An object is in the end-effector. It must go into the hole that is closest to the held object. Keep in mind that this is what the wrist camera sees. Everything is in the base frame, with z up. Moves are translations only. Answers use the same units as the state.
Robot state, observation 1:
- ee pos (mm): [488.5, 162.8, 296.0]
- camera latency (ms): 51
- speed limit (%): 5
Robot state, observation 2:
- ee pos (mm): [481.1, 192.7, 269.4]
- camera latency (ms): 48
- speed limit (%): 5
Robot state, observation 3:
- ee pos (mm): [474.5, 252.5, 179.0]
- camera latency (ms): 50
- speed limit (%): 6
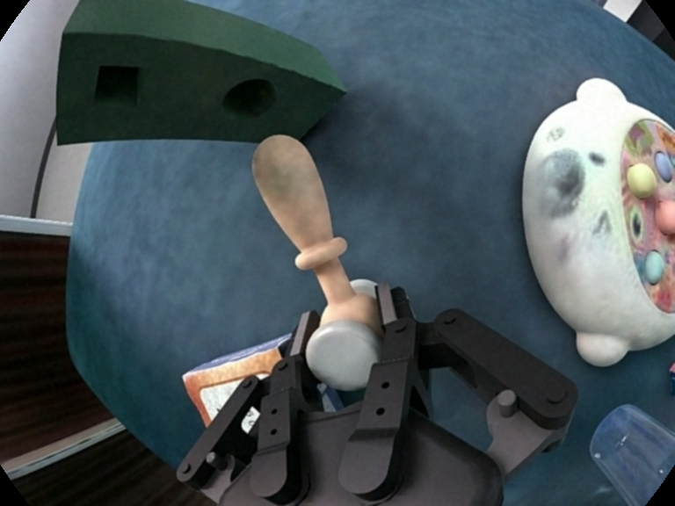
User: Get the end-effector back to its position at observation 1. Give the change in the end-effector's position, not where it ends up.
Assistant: [14.0, -89.7, 117.0]
